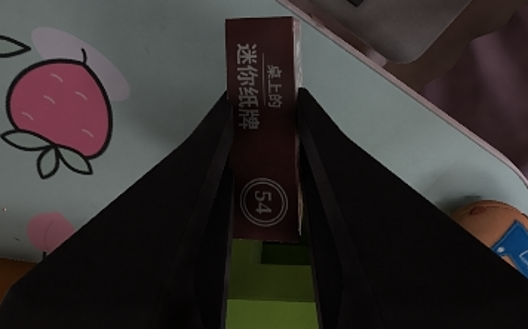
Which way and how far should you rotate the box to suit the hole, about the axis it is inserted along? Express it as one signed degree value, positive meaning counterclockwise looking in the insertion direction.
+4°
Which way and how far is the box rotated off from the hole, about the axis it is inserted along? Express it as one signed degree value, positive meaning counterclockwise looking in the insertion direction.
-4°
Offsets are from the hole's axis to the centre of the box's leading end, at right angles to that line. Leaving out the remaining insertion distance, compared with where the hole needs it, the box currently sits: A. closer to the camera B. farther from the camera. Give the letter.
A
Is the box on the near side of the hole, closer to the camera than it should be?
Yes
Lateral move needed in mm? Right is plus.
3.0 mm
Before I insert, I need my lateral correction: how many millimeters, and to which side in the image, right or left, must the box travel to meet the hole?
3.0 mm, right
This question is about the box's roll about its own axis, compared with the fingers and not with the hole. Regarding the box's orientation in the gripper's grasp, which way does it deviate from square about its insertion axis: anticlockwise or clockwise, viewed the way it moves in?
Clockwise
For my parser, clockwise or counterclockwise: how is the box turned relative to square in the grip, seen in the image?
clockwise
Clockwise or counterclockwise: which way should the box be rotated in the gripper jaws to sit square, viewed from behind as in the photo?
Counterclockwise
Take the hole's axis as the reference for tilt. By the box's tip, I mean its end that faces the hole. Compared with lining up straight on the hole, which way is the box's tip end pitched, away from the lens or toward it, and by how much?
Toward the lens, 14°
